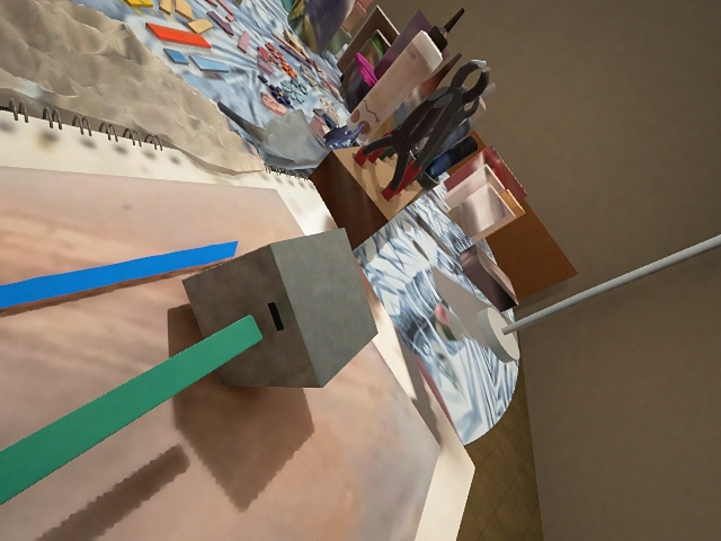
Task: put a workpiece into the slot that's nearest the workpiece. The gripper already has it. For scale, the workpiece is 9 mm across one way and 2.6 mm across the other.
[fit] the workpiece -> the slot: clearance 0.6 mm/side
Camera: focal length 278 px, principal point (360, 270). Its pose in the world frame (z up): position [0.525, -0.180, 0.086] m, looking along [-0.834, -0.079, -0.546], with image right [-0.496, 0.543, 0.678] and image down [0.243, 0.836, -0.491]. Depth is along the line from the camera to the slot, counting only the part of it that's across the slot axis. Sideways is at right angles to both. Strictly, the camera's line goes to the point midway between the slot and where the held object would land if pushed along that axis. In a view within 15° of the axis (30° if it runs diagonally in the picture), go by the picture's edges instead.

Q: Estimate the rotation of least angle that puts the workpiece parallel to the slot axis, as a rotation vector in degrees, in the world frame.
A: [0, -11, -2]
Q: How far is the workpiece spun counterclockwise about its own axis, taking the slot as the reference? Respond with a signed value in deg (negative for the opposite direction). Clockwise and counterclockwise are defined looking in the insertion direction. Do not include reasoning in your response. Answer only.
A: 11
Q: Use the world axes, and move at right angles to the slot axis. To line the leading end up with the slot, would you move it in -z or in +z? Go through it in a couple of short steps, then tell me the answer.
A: Move down in the image ≈ 0.0 mm, along [0.00, 0.99, -0.12]
Move away from the camera ≈ -2.5 mm, along [0.00, -0.12, -0.99]
z: 0.0 × -0.12 + -2.5 × -0.99 = 2.5 mm
Answer: +z
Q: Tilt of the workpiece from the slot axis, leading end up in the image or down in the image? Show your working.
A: Leading end at (256, 326)
30 mm back along its center line: (153, 387)
If it were straight, that would be at (154, 378)
The difference has a component of 7.6 px down in the image
At about 4.13 px/mm, that's 7.6 / 4.13 = 1.8 mm
Its rear end leans asin(1.8 / 30) = 3° that way, so its leading end points up in the image
Answer: Up
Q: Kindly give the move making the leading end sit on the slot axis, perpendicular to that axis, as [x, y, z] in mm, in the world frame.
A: [0.0, 0.4, 2.4]
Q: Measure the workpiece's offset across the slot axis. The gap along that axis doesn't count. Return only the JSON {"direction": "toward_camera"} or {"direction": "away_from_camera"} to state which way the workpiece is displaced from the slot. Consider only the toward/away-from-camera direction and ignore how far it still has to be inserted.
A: {"direction": "away_from_camera"}
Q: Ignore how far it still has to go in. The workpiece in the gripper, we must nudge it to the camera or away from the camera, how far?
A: To the camera, 2.5 mm.
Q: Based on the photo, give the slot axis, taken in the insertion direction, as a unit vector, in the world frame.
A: [-1.00, 0.00, 0.00]
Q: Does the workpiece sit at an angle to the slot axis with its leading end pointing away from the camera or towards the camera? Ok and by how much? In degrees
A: 10 degrees towards
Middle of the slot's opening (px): (276, 316)
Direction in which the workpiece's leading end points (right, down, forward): [0.59, -0.36, 0.72]
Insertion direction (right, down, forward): [0.50, -0.24, 0.83]
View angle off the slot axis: 53 degrees
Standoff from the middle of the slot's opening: 6.4 mm
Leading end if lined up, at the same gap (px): (261, 324)
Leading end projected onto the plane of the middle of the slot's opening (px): (271, 318)
